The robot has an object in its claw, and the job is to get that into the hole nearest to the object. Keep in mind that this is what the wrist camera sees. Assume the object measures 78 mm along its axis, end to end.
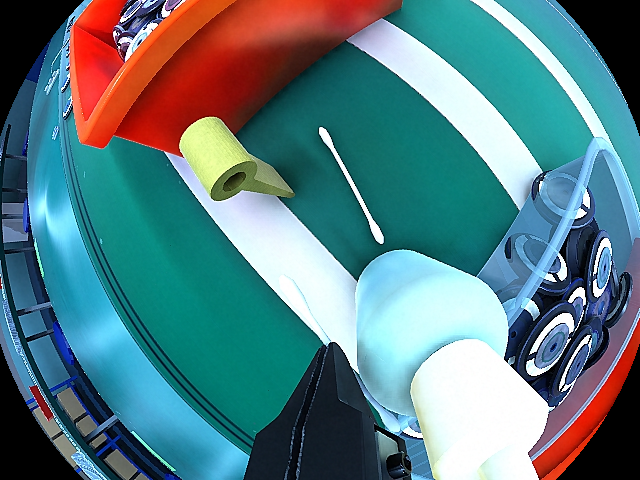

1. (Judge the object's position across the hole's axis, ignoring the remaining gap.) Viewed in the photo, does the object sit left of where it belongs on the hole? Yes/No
Yes

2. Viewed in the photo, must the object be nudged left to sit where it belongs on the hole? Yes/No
No

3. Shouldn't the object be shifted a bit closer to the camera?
Yes

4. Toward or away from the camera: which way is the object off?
Away from the camera

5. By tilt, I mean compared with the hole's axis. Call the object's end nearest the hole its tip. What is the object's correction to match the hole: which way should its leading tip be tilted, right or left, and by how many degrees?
Left, 6 degrees

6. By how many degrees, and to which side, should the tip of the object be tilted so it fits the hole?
6° to the left
